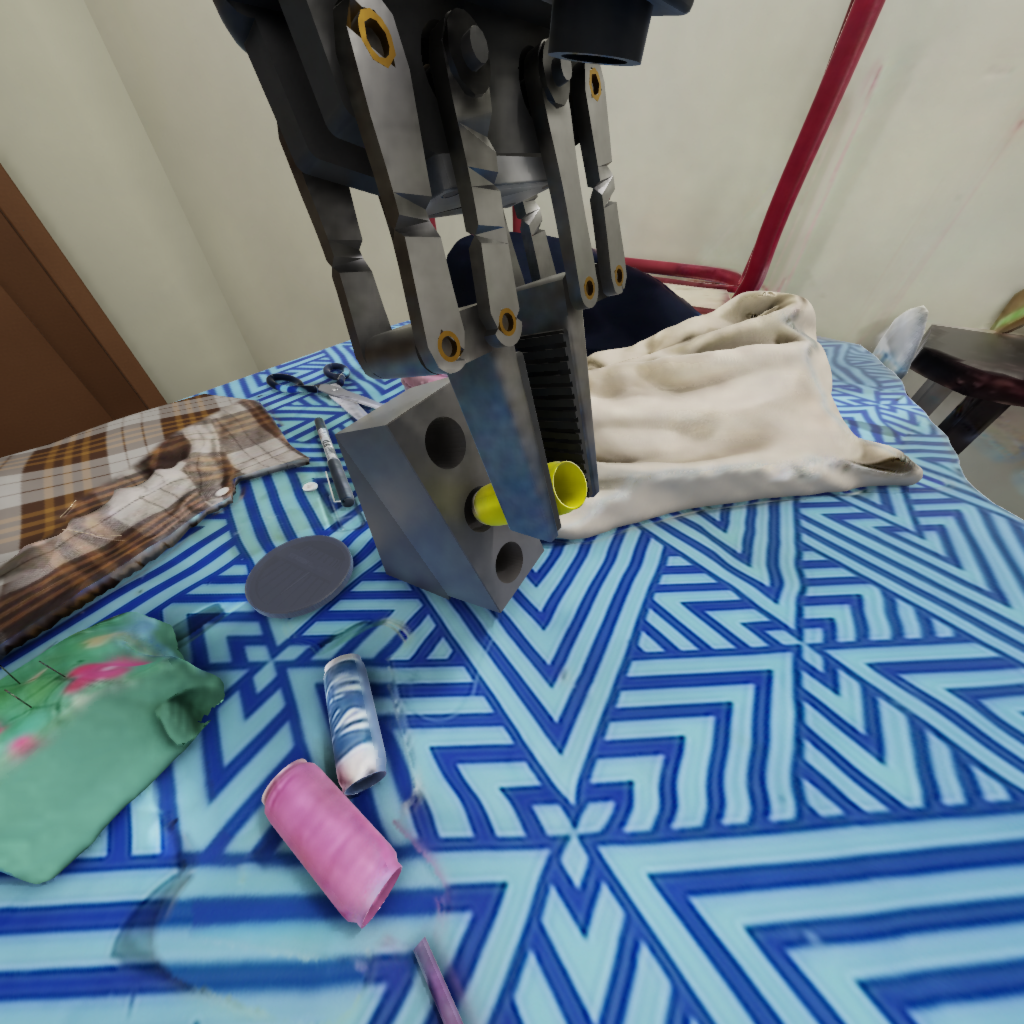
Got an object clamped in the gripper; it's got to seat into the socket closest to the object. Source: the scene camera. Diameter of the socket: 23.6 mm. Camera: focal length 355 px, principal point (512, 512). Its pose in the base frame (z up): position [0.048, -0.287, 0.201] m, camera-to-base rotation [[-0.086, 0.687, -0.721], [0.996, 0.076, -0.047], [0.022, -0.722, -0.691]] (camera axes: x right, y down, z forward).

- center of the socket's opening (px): (481, 509)
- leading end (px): (487, 506)
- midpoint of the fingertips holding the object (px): (554, 504)
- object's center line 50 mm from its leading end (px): (556, 488)
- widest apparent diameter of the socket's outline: 47 px
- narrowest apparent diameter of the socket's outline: 33 px
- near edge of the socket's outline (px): (464, 508)
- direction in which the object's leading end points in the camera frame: [-0.59, 0.12, 0.80]
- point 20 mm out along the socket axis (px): (511, 511)
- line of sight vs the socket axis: 45 deg
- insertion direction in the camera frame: [-0.76, -0.06, 0.65]
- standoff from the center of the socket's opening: 0.50 cm
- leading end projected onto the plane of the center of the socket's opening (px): (480, 506)

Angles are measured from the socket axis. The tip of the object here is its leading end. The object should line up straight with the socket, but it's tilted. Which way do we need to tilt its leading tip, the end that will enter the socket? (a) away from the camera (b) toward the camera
b

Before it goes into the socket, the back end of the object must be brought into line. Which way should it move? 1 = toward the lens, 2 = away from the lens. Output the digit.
2

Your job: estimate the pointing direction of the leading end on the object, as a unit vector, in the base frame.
[-0.44, -0.61, -0.65]

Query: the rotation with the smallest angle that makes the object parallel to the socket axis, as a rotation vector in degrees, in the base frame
[-15, 6, 4]

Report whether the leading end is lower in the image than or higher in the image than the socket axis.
higher

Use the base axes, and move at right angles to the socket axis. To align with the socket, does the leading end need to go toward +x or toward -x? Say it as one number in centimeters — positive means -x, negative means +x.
-0.04

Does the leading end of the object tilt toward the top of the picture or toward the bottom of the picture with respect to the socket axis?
down

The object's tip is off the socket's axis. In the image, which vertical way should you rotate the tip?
Up
